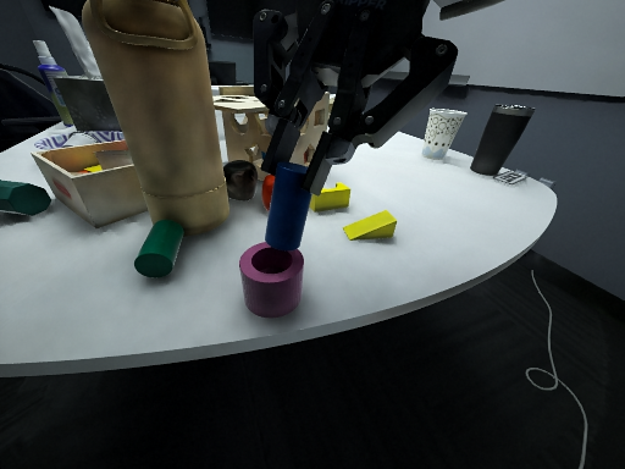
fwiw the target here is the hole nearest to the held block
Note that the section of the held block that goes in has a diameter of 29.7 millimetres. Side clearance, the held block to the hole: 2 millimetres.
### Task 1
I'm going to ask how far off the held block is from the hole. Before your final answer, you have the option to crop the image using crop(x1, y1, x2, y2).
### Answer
crop(200, 160, 390, 350)
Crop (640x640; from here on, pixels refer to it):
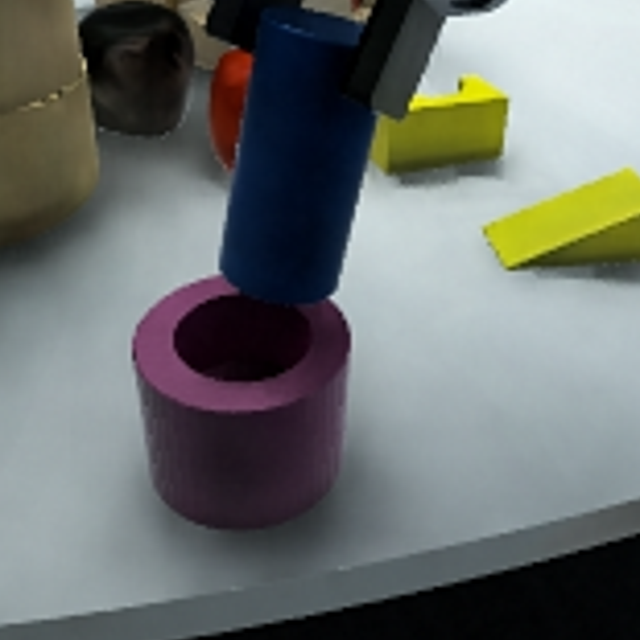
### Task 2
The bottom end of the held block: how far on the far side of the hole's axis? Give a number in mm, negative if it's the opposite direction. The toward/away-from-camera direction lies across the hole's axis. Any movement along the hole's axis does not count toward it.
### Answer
+5.7
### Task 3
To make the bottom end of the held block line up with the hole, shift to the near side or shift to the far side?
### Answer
near side
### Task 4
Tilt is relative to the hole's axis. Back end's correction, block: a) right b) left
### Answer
b
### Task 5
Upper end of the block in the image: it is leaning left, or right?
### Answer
right
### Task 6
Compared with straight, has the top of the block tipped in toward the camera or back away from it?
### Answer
It has tipped 7 degrees back away from the camera.
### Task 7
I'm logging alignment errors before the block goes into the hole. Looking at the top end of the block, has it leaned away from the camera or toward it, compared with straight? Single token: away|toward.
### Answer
away
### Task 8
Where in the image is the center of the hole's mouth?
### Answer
(243, 334)
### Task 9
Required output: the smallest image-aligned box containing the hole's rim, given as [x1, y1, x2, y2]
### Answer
[173, 292, 312, 382]
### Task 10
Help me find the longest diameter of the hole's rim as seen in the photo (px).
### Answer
139 px
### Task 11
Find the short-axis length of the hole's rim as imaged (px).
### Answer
89 px
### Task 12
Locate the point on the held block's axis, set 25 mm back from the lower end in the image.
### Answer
(298, 181)
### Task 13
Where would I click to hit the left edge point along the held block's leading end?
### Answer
(217, 266)
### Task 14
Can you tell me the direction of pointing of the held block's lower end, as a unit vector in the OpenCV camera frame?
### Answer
[-0.24, 0.87, 0.42]
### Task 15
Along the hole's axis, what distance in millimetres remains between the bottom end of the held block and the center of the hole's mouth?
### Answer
13.7 mm
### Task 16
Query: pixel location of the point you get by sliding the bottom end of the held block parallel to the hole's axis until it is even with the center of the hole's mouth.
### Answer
(278, 318)
